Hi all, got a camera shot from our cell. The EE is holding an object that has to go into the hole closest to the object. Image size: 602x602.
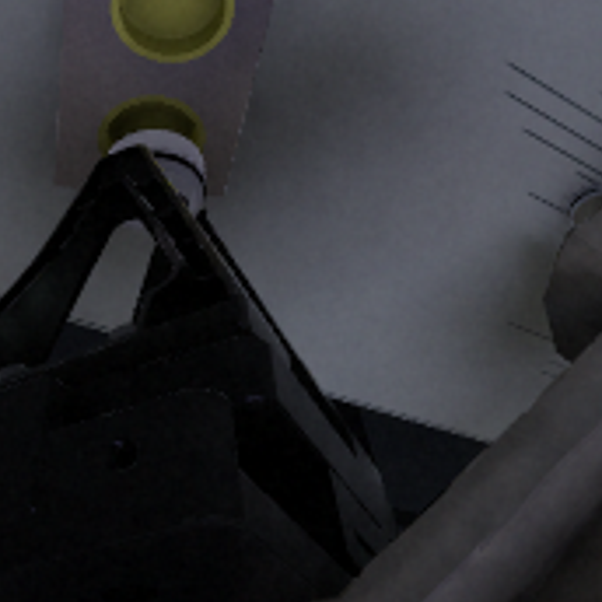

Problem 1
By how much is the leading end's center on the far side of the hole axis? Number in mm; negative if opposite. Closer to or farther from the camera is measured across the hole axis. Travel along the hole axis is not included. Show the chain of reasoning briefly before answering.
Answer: Leading end at [154, 167], hole at [151, 139]
Gap along the axis ≈ 20.1 mm
Pushed straight in, it lands at [151, 123]
Its miss has a component of 16.7 px closer to the camera
Scale that way ≈ 2.64 px/mm
Offset = 16.7 / 2.64 = 6.3 mm
=> -6.3
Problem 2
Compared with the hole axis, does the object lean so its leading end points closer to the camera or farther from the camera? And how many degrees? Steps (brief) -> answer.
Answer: If it were straight, the object would be seen about 41° from end-on
It's seen about 42° from end-on
Its back end leans 42 - 41 = 1° farther from the camera, so its leading end points closer to the camera
=> closer, 1 degree
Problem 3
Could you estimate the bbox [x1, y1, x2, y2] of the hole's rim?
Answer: [105, 101, 197, 174]
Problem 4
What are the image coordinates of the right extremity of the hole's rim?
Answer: [197, 137]
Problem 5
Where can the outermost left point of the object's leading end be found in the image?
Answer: [104, 169]
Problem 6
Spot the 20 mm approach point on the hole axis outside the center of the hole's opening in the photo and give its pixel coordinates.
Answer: [154, 184]
